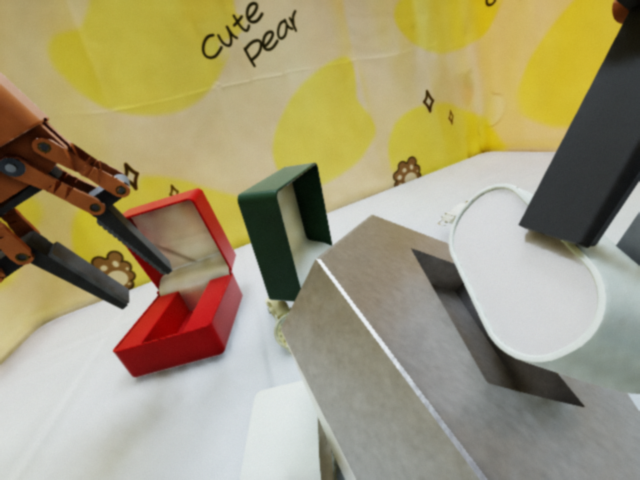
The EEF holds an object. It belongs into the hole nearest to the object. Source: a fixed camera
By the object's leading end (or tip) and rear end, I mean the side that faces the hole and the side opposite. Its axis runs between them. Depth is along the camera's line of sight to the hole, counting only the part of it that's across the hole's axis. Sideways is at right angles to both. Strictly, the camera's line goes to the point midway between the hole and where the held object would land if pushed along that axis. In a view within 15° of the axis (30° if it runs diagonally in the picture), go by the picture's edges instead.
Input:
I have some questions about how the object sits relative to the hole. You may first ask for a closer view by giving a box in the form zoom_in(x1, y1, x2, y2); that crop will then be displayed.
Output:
zoom_in(300, 140, 640, 480)
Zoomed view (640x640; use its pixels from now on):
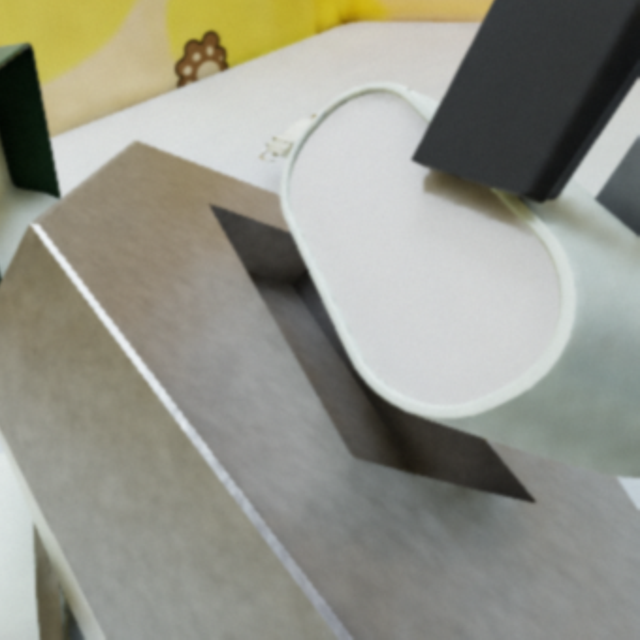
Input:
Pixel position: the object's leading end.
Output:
[384, 308]
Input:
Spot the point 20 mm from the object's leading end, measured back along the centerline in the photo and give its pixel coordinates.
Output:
[462, 253]
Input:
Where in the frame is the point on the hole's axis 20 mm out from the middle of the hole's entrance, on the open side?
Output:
[396, 257]
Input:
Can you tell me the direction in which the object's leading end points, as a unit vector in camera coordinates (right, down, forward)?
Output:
[-0.40, 0.70, 0.59]
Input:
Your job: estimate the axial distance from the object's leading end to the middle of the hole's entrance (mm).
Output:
8.2
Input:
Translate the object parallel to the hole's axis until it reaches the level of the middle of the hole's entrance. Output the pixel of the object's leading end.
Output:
[360, 332]
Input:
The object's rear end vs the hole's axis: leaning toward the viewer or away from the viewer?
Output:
toward
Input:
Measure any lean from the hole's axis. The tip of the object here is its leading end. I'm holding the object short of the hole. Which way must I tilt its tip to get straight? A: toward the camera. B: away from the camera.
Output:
A
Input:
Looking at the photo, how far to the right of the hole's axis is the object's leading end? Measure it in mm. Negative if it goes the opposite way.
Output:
+5.2
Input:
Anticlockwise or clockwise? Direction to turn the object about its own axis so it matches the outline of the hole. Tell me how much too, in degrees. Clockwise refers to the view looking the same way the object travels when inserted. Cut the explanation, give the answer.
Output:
1.0 deg anticlockwise
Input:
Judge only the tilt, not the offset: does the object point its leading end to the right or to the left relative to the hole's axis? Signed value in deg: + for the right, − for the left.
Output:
-7.6
